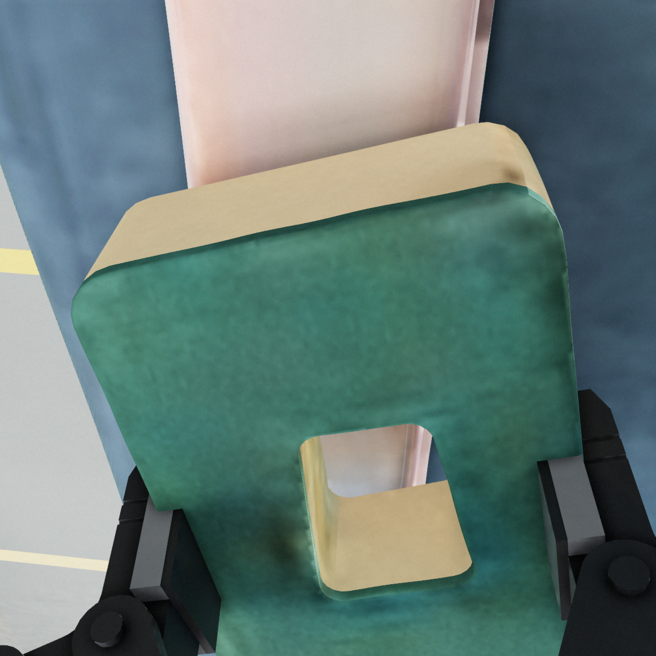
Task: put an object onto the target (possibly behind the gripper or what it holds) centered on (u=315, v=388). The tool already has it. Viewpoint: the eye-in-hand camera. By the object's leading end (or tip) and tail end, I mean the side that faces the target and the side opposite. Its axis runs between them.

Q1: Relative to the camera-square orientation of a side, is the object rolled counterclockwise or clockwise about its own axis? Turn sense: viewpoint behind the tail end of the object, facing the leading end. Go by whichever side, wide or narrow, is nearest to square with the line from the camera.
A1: Counterclockwise
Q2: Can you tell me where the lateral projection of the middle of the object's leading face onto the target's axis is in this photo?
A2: [308, 434]
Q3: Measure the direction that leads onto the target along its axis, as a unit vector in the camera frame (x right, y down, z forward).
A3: [0.12, -0.68, 0.72]
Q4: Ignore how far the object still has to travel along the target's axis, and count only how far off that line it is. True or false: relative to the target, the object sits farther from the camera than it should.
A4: False
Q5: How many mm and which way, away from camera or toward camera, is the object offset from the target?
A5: 5 mm toward the camera.
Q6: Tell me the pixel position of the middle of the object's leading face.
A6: [368, 422]
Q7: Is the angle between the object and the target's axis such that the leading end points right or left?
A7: Left
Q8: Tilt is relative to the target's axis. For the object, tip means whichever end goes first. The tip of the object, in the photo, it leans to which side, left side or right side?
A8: left
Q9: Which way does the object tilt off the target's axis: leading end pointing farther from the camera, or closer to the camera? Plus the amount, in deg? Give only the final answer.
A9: Farther, 10°
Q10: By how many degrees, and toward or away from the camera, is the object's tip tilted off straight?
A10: 10 degrees, away from the camera.
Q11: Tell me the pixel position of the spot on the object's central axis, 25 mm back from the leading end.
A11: [367, 514]
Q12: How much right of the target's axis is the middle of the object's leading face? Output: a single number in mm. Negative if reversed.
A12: 11
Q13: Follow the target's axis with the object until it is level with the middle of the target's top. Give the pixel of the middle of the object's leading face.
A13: [372, 376]
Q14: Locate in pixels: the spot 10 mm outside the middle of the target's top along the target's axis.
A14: [310, 424]
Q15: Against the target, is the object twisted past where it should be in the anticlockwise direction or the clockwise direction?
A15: anticlockwise
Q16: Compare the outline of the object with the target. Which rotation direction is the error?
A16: Counterclockwise
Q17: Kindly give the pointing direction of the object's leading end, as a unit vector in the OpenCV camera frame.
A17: [0.07, -0.55, 0.84]
